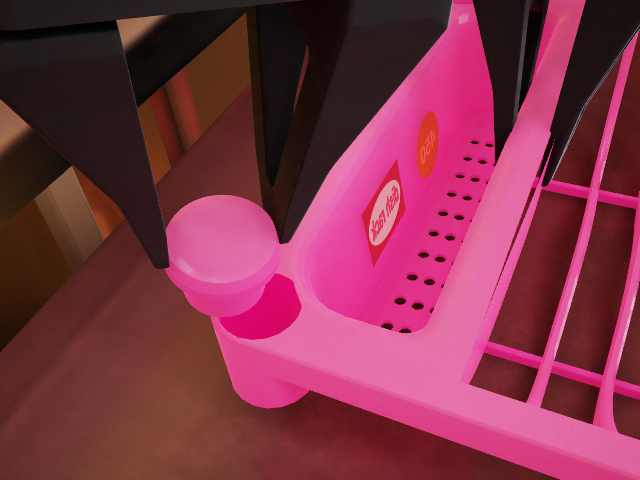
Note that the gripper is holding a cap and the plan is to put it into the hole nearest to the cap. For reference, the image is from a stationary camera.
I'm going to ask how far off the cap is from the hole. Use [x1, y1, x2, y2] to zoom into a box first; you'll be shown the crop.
[100, 160, 370, 430]
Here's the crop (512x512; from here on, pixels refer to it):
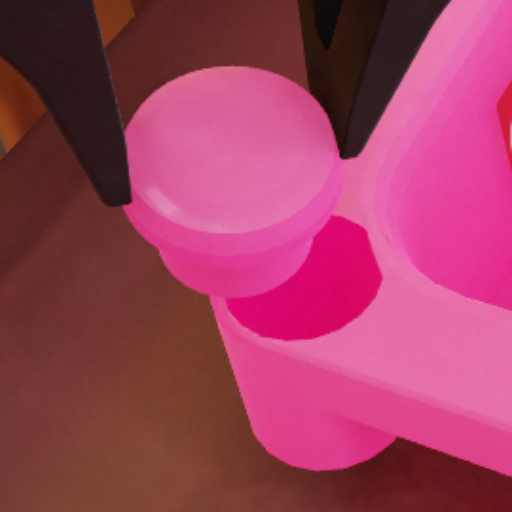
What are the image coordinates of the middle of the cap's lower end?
[235, 230]
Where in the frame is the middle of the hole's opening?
[303, 274]
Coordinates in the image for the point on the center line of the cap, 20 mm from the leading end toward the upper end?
[230, 145]
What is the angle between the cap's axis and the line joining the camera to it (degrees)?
33 degrees
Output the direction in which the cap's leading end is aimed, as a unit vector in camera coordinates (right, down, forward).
[-0.08, 0.60, 0.80]
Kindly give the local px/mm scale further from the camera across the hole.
5.2
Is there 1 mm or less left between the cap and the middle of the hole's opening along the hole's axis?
no
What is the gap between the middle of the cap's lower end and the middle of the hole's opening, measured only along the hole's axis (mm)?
9 mm
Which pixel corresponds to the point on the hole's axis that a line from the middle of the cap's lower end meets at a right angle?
[294, 233]
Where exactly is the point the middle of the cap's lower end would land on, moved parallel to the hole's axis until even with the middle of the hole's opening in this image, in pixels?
[247, 271]
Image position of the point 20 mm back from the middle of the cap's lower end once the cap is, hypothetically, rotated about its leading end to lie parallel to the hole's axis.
[206, 129]
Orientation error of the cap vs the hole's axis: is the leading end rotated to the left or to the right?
left
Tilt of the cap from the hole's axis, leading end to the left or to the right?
left
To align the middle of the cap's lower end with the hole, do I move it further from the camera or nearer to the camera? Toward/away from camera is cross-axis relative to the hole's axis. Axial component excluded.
nearer
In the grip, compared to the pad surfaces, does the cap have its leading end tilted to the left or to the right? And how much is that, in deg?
right, 1 degree
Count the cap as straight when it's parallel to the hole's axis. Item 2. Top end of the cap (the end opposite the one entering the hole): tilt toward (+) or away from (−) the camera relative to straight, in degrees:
11°
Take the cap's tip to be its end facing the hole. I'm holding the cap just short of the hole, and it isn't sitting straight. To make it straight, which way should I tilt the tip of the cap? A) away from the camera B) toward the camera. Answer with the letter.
B
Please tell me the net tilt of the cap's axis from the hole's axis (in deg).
13 degrees
